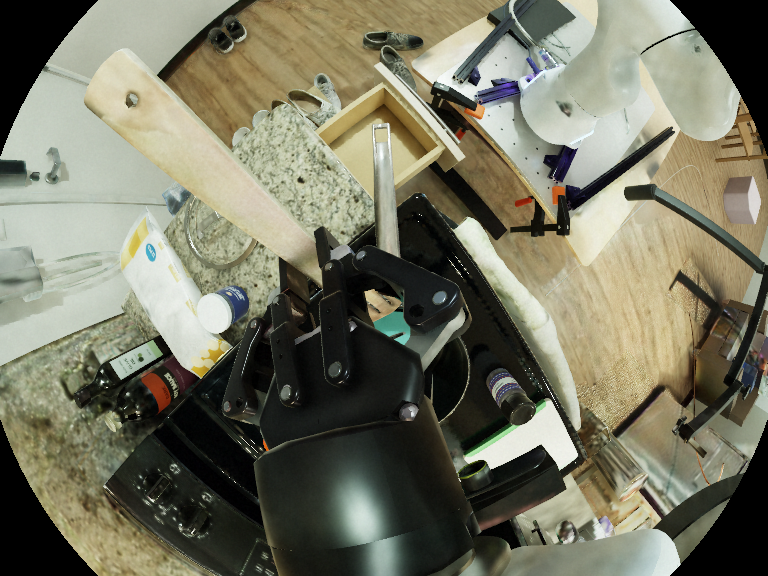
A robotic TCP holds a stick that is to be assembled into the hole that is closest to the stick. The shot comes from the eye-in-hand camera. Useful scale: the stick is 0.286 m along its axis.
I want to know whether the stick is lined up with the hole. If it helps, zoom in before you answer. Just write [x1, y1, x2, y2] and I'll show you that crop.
[250, 220, 460, 430]
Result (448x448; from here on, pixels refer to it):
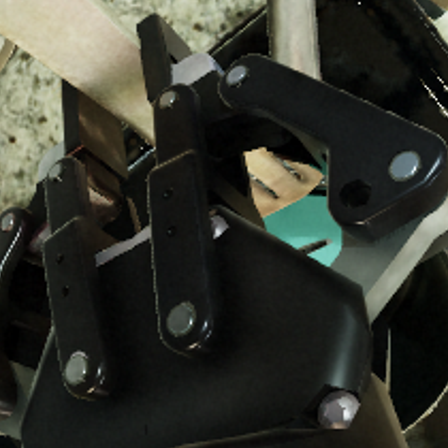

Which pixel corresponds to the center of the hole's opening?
[286, 258]

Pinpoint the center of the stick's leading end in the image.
[285, 204]

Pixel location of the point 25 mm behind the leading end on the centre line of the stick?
[264, 187]

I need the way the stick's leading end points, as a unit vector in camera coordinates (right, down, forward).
[0.37, 0.38, 0.85]

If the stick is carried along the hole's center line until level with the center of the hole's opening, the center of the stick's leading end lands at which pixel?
[307, 221]

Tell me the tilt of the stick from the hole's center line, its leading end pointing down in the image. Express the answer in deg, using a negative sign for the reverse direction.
10

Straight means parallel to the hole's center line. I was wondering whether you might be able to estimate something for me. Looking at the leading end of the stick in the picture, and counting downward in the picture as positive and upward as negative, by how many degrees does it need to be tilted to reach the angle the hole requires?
-10°

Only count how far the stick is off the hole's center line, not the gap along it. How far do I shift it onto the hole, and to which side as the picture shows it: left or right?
13 mm to the left

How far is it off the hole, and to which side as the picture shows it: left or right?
13 mm to the right

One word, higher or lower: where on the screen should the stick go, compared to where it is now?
lower

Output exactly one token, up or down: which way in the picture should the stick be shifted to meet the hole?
down

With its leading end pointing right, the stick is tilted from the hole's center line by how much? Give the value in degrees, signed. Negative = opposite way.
13
